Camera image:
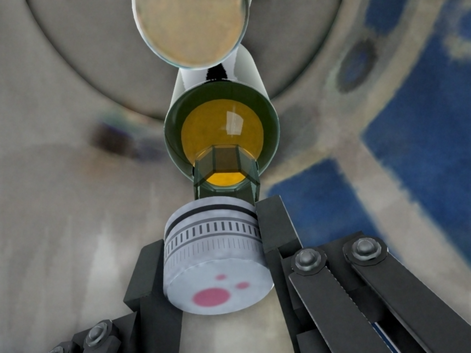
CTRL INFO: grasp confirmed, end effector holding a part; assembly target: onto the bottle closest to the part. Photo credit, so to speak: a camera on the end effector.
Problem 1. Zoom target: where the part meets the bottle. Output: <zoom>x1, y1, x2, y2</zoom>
<zoom>130, 130, 330, 330</zoom>
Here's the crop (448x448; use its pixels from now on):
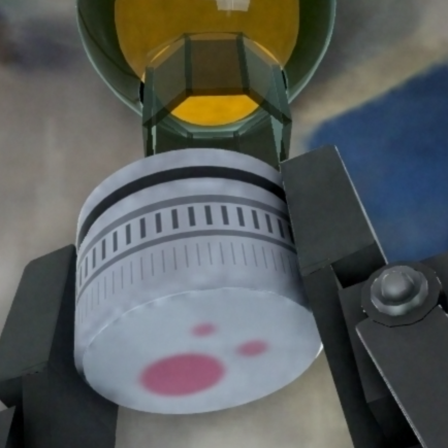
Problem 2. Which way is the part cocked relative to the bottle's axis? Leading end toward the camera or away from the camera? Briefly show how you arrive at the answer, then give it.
Leading end at x=190, y=227
10 mm back along its center line: x=197, y=292
If it were straight, that would be at x=191, y=290
The difference has a component of 2.2 px away from the camera
At about 5.05 px/mm, that's 2.2 / 5.05 = 0.4 mm
Its rear end leans asin(0.4 / 10) = 2° that way, so its leading end points toward the camera
Final answer: Toward
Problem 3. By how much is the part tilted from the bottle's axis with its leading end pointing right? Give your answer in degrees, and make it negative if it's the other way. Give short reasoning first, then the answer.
Leading end at x=190, y=227
10 mm back along its center line: x=197, y=292
If it were straight, that would be at x=191, y=290
The difference has a component of 6.3 px right
At about 8.34 px/mm, that's 6.3 / 8.34 = 0.8 mm
Its rear end leans asin(0.8 / 10) = 5° that way, so its leading end points left
Final answer: -5
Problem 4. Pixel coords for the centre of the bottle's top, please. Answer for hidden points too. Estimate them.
x=218, y=146
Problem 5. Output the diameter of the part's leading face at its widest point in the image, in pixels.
223
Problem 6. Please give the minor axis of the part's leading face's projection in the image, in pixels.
141
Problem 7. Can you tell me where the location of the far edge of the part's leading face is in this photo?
x=194, y=290
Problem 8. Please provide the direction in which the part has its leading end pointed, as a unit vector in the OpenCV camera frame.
[-0.14, -0.65, 0.75]
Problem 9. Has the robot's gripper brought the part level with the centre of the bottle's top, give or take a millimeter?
No
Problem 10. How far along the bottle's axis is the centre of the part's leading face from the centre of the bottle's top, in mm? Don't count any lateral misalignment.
15.7 mm
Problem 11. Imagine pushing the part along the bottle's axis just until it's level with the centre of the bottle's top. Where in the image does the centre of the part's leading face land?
x=189, y=147
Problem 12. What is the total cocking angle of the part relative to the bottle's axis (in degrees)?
5
